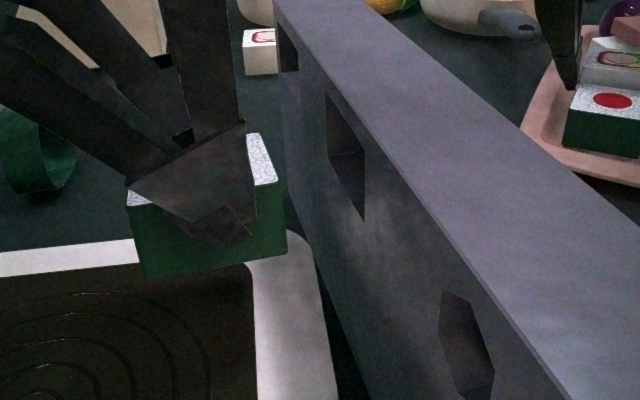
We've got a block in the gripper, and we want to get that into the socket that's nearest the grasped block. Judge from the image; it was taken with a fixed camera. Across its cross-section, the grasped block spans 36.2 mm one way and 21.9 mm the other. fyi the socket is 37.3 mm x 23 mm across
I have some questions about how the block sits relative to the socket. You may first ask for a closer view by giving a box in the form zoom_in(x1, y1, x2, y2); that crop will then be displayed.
zoom_in(70, 10, 460, 400)
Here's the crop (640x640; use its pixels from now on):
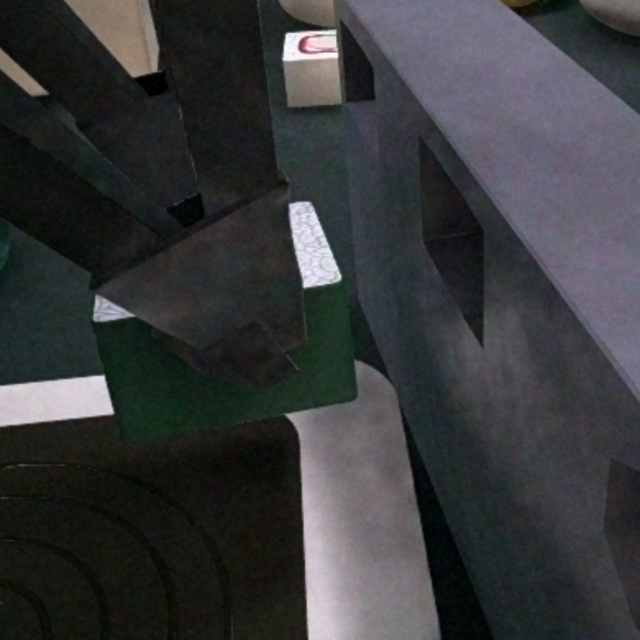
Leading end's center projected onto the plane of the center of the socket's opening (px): (451, 273)
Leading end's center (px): (334, 293)
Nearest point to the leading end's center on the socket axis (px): (330, 255)
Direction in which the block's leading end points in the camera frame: [0.97, -0.17, 0.17]
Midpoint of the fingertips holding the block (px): (259, 281)
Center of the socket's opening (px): (449, 236)

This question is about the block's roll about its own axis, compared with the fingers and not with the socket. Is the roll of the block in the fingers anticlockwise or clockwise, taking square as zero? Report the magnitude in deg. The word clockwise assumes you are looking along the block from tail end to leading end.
5° anticlockwise
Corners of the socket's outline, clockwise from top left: (418, 131), (483, 226), (483, 353), (422, 243)
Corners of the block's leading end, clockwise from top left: (312, 199), (346, 281), (360, 401), (325, 302)

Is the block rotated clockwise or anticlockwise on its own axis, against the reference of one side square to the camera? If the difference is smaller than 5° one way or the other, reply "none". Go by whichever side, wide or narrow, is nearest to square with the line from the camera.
Clockwise
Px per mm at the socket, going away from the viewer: 1.4

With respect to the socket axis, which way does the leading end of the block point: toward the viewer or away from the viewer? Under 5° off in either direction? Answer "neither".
neither

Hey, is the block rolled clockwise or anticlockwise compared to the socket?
Anticlockwise

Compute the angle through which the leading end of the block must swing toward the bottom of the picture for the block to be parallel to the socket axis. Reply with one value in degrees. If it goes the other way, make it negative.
0

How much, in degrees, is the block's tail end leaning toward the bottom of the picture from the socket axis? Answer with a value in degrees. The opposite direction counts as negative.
0
